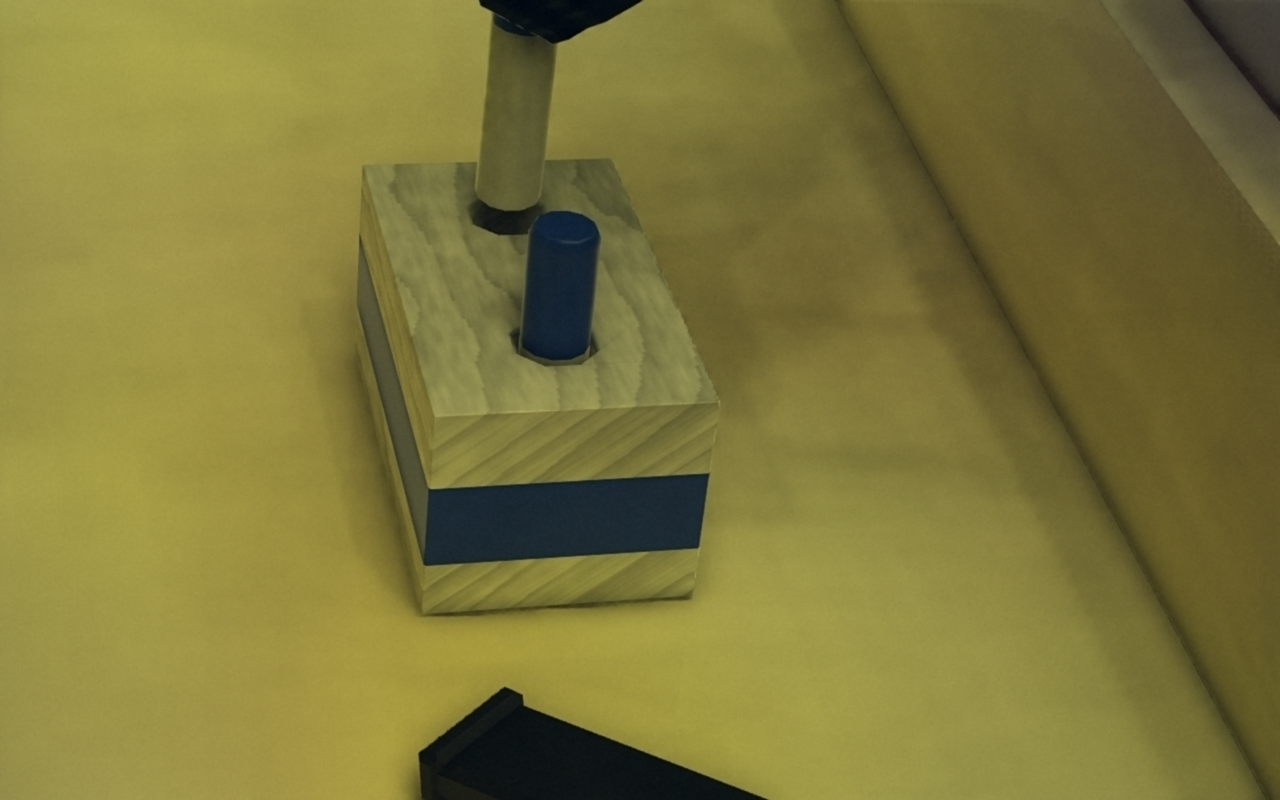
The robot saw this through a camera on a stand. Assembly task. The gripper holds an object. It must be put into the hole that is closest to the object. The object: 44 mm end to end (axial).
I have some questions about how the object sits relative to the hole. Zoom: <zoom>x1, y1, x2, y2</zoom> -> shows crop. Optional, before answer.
<zoom>380, 10, 660, 290</zoom>
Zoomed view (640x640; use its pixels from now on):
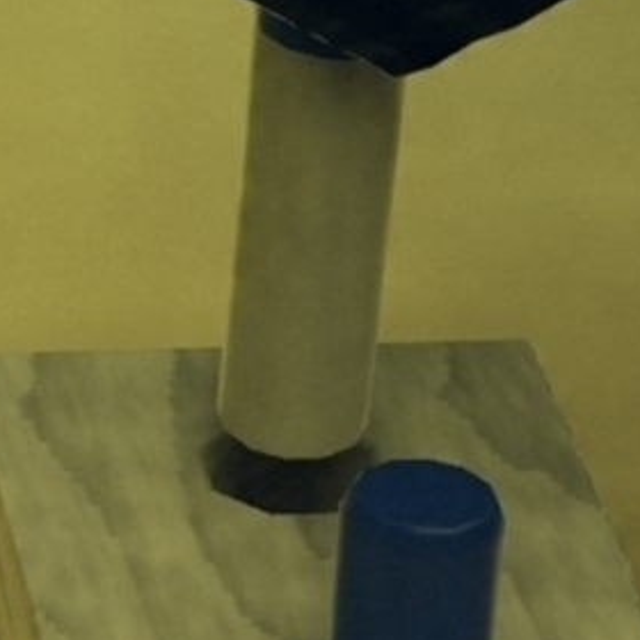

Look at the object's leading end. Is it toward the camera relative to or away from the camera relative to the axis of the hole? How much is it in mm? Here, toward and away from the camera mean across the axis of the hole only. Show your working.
Leading end at (291, 420), hole at (292, 466)
Gap along the axis ≈ 2.9 mm
Pushed straight in, it lands at (288, 462)
Its miss has a component of 2.9 px away from the camera
Scale that way ≈ 8.35 px/mm
Offset = 2.9 / 8.35 = 0.3 mm
Answer: away, 0.3 mm

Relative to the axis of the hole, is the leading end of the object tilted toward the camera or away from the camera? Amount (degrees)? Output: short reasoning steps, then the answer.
If it were straight, the object would be seen about 61° from end-on
It's seen about 57° from end-on
Its top leans 61 - 57 = 4° toward the camera, so its leading end points away from the camera
Answer: away, 4°

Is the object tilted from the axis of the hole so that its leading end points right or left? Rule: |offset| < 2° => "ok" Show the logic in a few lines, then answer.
Leading end at (291, 420)
20 mm back along its center line: (322, 128)
If it were straight, that would be at (315, 119)
The difference has a component of 7.1 px right
At about 17.38 px/mm, that's 7.1 / 17.38 = 0.4 mm
Its top leans asin(0.4 / 20) = 1° that way, so its leading end points left
Answer: ok

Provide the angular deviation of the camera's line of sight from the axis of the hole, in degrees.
60°

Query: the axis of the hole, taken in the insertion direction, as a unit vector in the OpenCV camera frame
[-0.10, 0.82, 0.56]

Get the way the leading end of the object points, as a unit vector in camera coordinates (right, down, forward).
[-0.12, 0.79, 0.60]

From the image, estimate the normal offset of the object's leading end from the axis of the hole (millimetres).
0.4 mm
